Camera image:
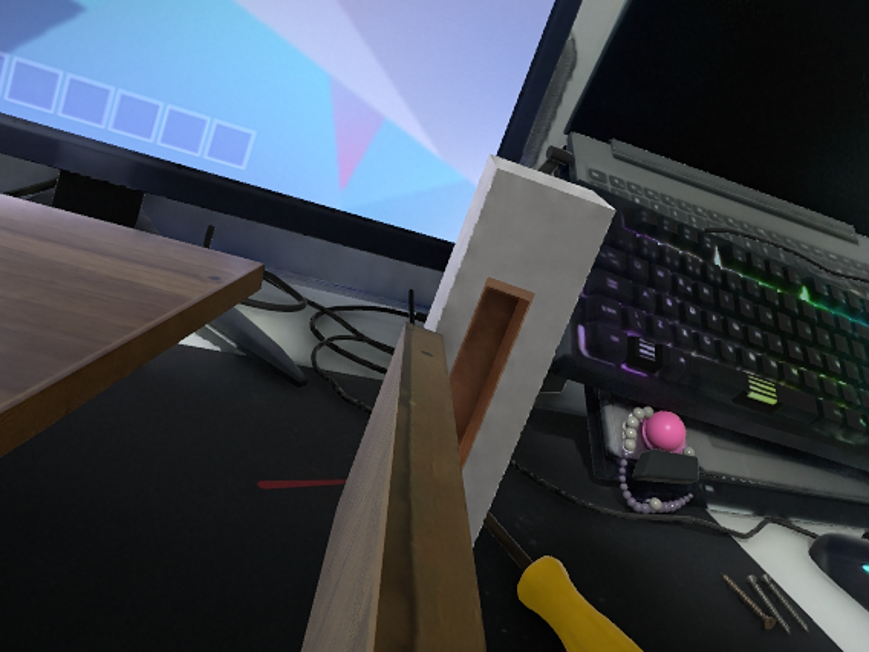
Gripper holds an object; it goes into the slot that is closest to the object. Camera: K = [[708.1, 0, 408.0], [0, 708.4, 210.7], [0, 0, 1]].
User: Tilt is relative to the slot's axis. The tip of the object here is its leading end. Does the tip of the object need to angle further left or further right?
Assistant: Further right

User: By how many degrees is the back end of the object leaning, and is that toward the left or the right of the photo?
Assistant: 1.6°, toward the right.

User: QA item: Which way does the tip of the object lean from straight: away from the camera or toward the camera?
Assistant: The tip leans 8.3° away from the camera.

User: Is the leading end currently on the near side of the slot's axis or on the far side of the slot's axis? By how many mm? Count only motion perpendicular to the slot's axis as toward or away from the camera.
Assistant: far side, 8.6 mm

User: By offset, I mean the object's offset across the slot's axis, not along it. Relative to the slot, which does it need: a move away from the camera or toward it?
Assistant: toward
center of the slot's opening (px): (472, 383)
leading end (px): (389, 421)
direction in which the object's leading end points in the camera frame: [0.02, -0.06, 1.00]
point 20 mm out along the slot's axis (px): (474, 411)
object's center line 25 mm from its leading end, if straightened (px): (383, 464)
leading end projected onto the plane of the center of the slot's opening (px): (392, 403)
